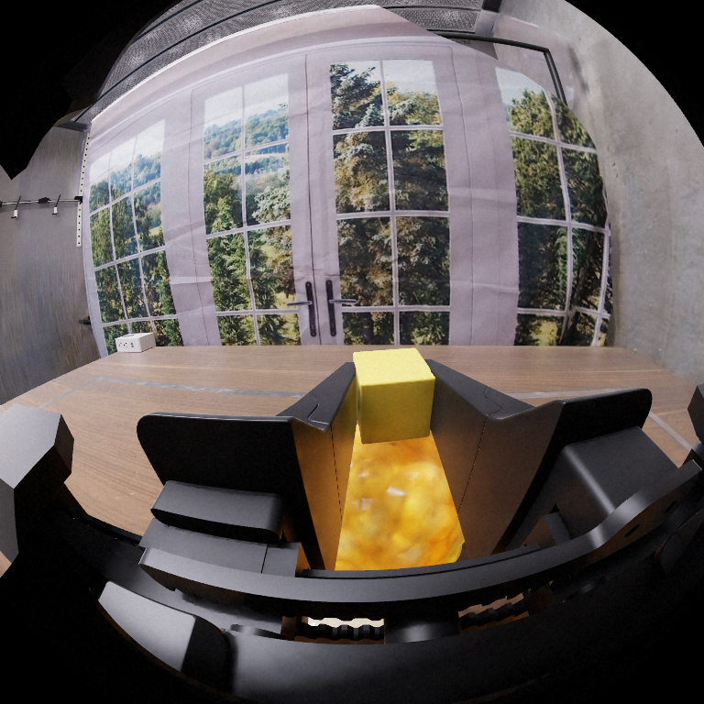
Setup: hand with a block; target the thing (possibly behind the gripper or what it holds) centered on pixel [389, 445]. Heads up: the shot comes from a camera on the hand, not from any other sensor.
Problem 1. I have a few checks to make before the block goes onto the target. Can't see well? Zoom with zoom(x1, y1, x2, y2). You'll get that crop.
zoom(320, 340, 460, 480)
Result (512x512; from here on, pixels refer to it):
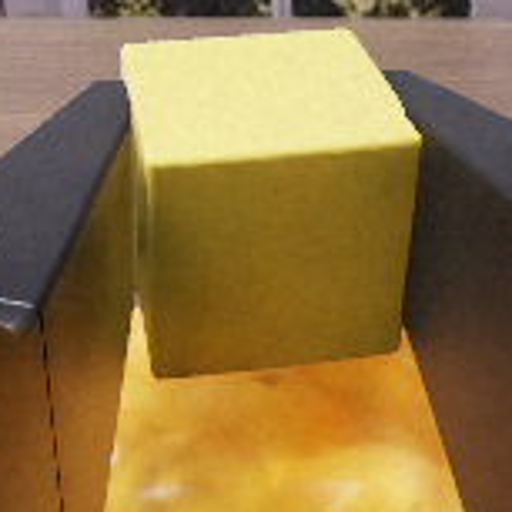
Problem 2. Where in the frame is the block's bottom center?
[255, 295]
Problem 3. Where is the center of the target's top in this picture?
[254, 383]
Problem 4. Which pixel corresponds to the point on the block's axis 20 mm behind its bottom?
[260, 128]
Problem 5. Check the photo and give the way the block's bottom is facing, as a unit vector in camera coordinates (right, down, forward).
[0.04, 0.91, 0.40]
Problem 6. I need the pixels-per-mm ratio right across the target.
9.3
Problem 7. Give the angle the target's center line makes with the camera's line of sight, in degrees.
54.9 degrees
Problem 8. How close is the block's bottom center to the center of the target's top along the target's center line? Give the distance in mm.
9.4 mm
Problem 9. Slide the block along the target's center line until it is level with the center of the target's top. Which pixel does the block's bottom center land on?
[255, 368]
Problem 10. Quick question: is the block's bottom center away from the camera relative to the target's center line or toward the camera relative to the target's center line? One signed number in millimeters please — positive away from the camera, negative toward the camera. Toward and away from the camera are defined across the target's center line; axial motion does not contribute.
2.8
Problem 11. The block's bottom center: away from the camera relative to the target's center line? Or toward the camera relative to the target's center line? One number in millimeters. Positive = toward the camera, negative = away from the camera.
-2.8
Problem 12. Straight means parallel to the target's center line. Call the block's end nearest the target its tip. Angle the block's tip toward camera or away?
toward
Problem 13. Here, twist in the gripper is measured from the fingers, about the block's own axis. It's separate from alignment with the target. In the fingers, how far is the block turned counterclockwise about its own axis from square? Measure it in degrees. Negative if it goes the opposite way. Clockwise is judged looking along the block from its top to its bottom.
5.4
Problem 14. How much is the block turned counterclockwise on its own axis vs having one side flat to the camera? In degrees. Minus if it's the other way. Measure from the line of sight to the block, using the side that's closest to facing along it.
12.1
